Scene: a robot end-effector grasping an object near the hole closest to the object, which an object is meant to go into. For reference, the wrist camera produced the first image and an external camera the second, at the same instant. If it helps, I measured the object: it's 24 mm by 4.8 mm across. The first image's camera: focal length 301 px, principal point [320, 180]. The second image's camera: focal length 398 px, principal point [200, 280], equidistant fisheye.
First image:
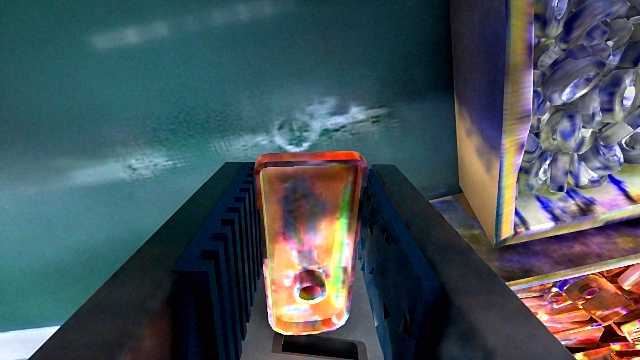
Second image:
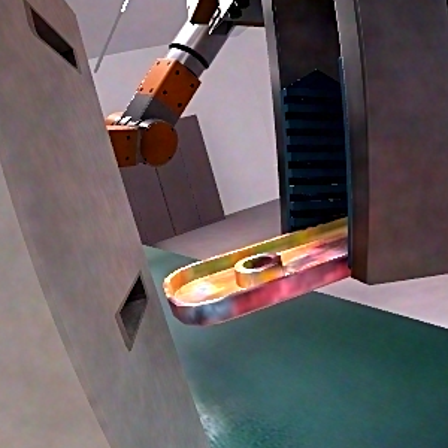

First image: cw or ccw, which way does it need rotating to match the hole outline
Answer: cw
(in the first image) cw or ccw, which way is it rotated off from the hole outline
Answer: ccw
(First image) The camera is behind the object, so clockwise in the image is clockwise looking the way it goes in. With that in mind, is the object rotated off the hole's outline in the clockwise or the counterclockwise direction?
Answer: It's rotated off in the counterclockwise direction.
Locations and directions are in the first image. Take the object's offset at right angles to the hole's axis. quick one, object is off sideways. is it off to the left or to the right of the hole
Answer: to the left
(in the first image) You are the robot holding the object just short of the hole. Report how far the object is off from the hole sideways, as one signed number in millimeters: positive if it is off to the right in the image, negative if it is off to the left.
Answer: -5.7 mm
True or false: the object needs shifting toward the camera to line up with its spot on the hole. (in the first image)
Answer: True
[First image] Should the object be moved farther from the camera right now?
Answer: No
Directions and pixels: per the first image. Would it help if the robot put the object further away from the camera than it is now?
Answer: No
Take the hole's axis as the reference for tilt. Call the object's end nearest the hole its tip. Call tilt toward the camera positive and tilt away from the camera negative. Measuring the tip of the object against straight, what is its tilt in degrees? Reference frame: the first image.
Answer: -3°
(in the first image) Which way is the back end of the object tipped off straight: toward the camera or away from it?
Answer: The back end is tipped toward the camera.
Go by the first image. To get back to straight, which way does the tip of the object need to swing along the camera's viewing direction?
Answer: Toward the camera
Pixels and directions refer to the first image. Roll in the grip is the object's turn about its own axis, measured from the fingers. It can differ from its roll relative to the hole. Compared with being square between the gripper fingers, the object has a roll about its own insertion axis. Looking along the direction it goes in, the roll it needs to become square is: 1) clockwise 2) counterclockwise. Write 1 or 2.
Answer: 1
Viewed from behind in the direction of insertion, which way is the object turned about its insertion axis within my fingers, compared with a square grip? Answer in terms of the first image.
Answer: Anticlockwise
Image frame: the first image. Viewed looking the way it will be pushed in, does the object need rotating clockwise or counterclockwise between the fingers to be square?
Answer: clockwise
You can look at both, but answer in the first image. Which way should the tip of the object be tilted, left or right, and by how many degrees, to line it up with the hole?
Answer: Left, 9 degrees
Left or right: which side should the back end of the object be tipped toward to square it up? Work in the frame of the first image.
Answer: Right
